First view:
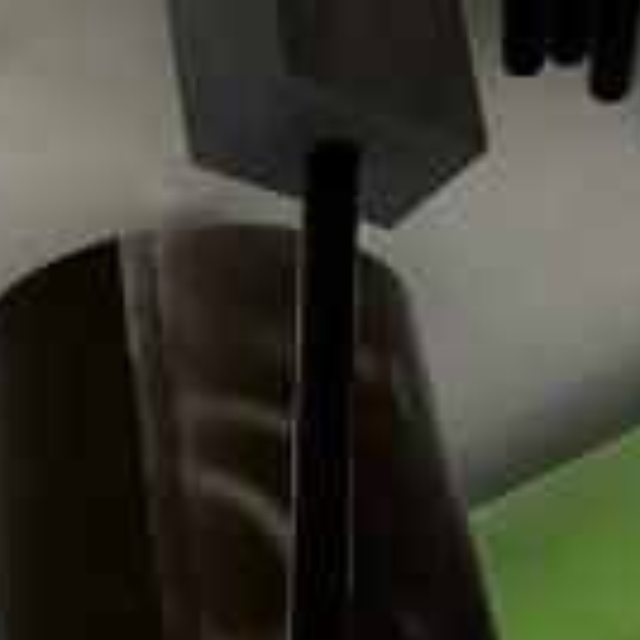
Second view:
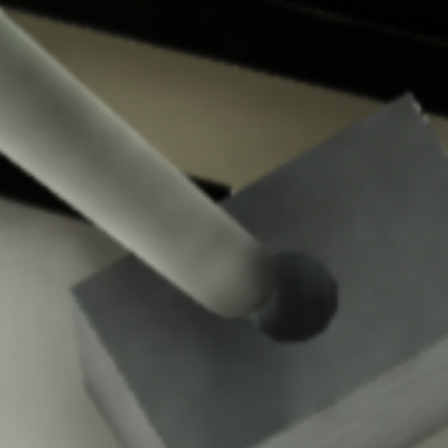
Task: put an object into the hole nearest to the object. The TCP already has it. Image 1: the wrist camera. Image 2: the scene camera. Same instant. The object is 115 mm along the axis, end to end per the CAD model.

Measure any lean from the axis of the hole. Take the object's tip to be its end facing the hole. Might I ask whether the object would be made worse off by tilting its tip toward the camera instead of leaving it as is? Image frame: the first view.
No
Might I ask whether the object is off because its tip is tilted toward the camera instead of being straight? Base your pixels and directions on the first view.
No
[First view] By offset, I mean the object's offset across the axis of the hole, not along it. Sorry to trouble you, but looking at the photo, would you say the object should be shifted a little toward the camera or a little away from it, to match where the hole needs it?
away
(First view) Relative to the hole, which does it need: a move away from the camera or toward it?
away
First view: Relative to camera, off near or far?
Near
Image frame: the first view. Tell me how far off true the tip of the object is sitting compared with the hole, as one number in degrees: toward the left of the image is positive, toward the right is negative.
-9°
